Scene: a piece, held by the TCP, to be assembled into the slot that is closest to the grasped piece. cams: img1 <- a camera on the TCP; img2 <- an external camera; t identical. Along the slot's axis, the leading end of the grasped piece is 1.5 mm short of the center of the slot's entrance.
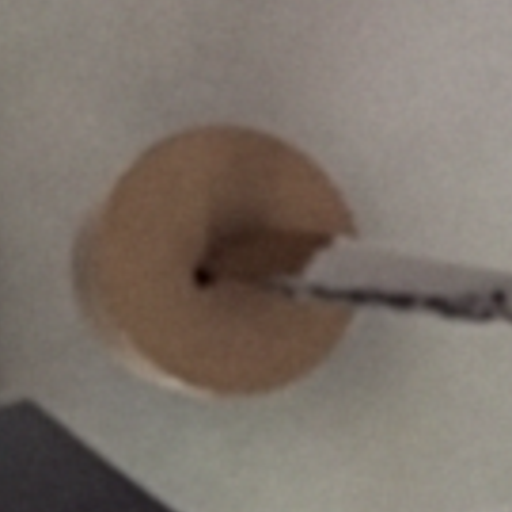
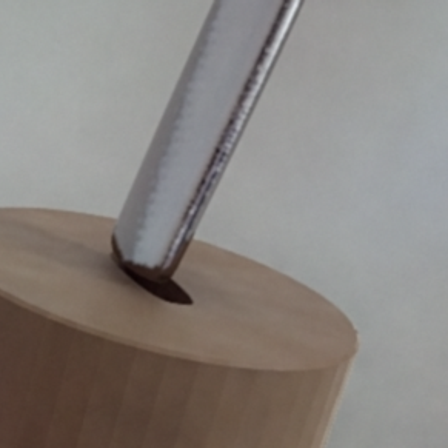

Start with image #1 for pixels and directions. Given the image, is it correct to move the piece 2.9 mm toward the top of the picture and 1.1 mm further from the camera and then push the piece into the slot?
Not yet. That move goes the wrong way. Tilt the piece's tail end 10° toward the top of the picture and 2° nearer to the camera, pivoting on its leading end. Move the piece 2.9 mm toward the bottom of the picture and 1.1 mm further from the camera. Then push it straight in.

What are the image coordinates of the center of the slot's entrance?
(234, 259)

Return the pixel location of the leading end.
(228, 248)

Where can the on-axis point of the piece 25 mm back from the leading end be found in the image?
(268, 256)

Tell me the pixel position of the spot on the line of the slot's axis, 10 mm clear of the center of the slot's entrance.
(246, 256)

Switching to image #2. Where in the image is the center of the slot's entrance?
(150, 277)

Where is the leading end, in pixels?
(135, 266)

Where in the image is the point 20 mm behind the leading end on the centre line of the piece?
(191, 143)

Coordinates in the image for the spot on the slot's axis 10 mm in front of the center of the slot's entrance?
(167, 215)

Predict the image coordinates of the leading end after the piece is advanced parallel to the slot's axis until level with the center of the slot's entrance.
(133, 276)

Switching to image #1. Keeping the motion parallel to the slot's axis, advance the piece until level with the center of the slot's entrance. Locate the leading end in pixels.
(226, 248)
